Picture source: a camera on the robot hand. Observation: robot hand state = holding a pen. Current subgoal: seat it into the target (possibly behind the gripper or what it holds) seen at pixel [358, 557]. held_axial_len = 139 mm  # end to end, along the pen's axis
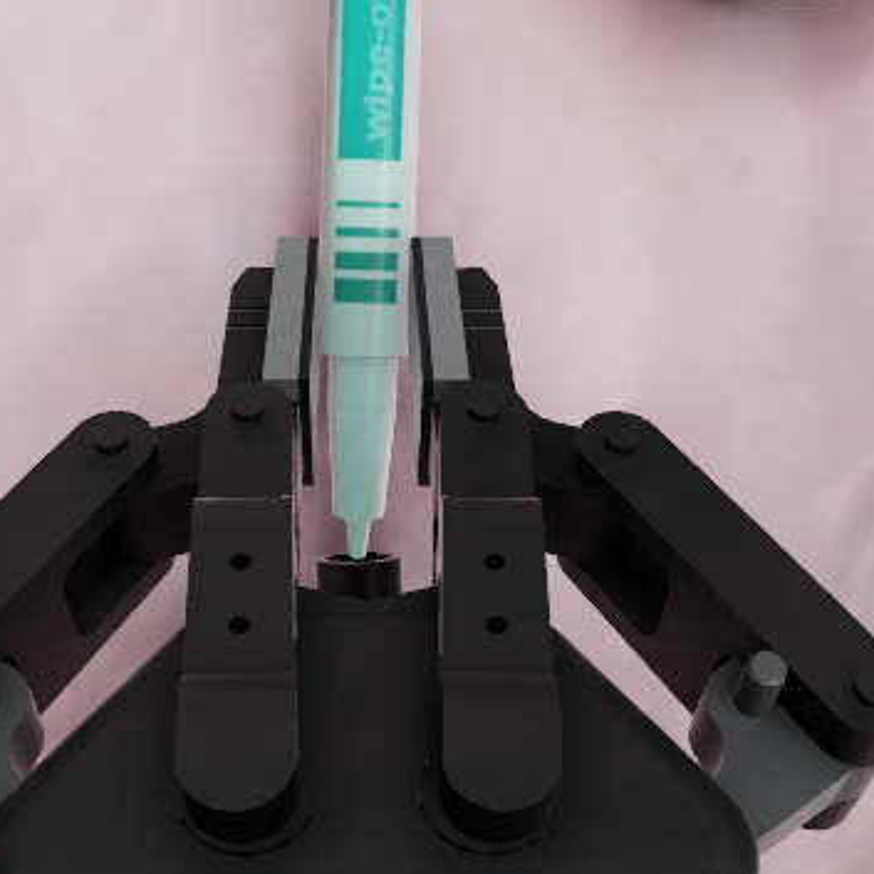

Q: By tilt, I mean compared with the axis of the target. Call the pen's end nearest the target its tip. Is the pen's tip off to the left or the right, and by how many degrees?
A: The left, 4°

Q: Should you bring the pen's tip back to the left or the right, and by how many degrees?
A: The right, 4°

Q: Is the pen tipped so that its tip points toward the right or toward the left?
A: Its tip points toward the left.

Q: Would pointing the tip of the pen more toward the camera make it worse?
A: No

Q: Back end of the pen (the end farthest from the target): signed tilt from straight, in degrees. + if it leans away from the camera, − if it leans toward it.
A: -8°

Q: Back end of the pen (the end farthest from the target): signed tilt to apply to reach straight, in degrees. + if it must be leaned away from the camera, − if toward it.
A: 8°
